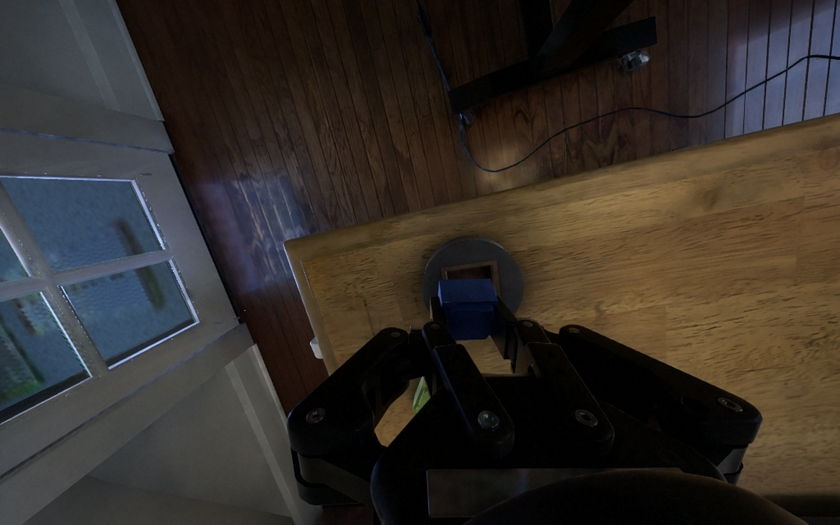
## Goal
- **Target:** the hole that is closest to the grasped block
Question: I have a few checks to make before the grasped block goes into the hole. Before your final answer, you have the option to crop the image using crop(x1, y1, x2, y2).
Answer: crop(390, 210, 530, 350)
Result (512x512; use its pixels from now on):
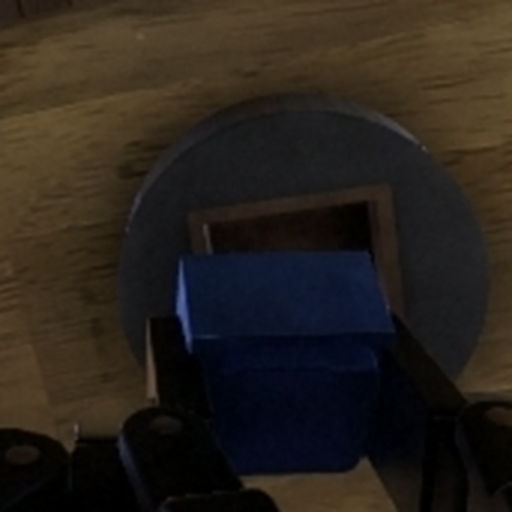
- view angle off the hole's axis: 21 degrees
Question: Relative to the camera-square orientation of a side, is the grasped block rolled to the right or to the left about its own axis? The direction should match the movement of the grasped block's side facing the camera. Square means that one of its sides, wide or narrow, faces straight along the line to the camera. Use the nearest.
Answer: right
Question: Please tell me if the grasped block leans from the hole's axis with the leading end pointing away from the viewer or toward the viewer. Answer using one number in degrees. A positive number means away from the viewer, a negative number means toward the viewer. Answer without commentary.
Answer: -24
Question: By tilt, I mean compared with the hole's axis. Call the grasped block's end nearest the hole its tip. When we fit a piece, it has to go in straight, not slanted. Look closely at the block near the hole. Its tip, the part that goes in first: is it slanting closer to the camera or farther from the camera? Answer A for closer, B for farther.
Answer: A
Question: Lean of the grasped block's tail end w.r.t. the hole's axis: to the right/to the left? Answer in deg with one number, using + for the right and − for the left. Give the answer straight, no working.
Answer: 2
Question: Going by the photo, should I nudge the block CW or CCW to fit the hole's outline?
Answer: Nudge it 11° CCW.
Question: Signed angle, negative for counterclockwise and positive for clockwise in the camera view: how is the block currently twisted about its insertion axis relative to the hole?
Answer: 11°
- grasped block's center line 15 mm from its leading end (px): [279, 382]
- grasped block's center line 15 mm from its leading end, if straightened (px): [270, 353]
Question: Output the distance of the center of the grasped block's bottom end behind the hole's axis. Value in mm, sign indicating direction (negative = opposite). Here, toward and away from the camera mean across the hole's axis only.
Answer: -3.6
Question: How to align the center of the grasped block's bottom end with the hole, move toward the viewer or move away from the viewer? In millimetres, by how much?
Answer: 3.6 mm away
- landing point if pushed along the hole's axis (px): [260, 281]
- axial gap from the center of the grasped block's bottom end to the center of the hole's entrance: 19.1 mm
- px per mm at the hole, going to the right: 5.1
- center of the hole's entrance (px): [300, 291]
